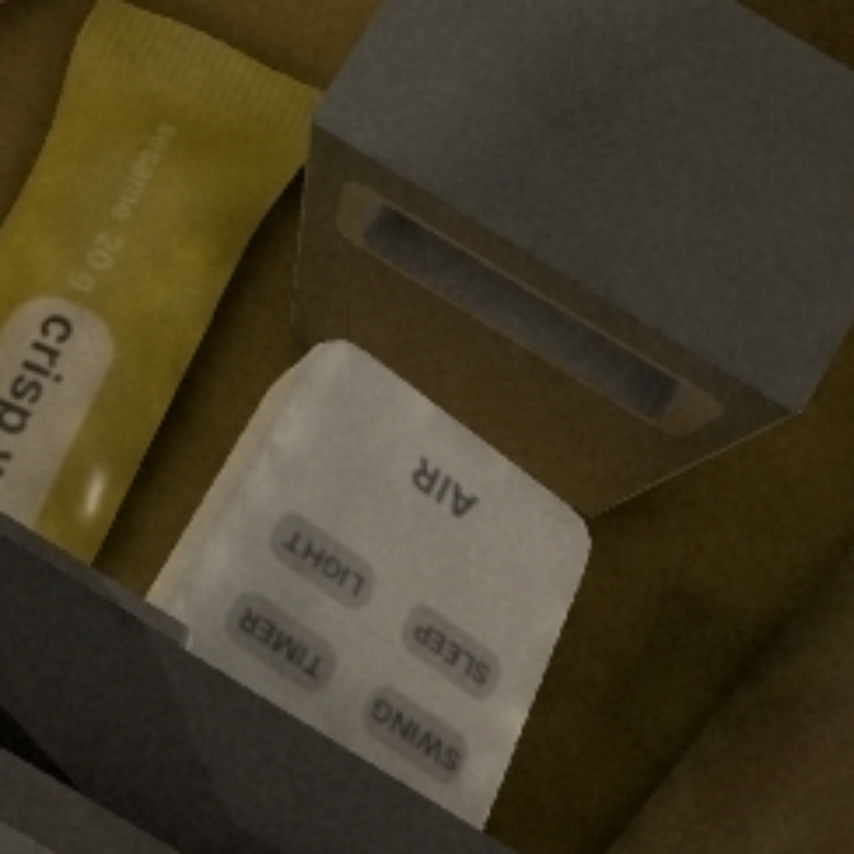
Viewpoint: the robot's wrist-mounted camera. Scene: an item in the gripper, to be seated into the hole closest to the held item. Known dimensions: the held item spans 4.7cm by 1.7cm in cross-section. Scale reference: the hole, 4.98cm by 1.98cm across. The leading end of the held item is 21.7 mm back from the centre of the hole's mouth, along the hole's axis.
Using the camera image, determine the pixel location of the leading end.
(441, 445)
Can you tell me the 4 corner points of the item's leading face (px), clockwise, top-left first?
(289, 374), (344, 326), (598, 519), (527, 551)
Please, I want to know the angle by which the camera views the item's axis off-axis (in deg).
55.7
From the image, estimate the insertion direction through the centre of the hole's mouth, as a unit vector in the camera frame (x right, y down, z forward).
[0.52, -0.84, 0.15]
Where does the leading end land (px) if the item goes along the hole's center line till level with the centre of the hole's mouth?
(521, 314)
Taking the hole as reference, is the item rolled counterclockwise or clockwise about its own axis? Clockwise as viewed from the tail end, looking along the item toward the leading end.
clockwise
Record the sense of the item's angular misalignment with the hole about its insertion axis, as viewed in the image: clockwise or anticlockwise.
clockwise
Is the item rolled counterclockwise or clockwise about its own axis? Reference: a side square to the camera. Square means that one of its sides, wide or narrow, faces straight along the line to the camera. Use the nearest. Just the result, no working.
clockwise
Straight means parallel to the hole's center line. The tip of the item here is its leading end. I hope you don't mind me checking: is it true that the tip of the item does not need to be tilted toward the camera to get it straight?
No
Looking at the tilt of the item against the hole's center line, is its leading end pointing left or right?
left
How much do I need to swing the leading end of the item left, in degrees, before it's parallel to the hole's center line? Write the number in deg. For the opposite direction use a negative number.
-4.4
